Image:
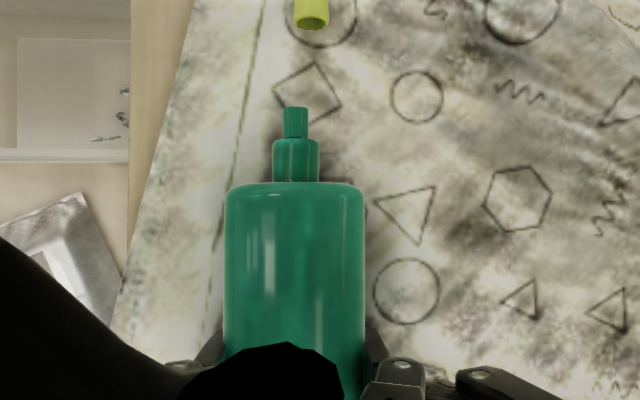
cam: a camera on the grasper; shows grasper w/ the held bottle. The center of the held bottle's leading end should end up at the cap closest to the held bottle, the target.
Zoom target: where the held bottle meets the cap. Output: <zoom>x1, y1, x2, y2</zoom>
<zoom>170, 0, 430, 260</zoom>
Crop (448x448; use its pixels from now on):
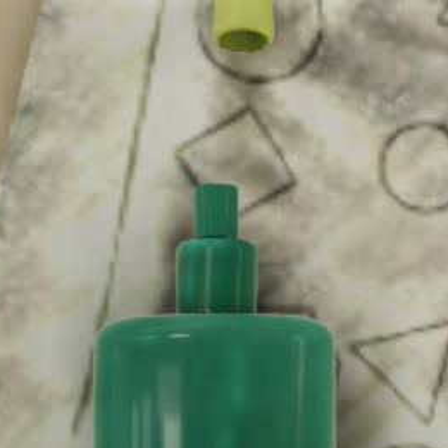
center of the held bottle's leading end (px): (216, 188)
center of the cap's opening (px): (243, 41)
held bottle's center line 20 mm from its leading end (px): (216, 290)
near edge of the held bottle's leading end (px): (216, 183)
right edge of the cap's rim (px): (268, 41)
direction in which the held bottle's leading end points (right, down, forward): [0.00, -1.00, 0.02]
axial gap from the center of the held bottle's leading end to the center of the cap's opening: 0.0285 m
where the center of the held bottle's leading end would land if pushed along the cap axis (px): (217, 44)

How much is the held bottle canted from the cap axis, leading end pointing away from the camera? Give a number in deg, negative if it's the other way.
0

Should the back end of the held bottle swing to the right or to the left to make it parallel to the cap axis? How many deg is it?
0°

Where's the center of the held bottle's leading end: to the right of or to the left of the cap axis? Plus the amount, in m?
0.0050 m left

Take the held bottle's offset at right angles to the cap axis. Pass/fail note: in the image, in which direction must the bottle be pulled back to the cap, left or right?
Right

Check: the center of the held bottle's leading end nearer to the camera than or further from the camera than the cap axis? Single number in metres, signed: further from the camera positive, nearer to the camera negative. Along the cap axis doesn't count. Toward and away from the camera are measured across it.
0.0016
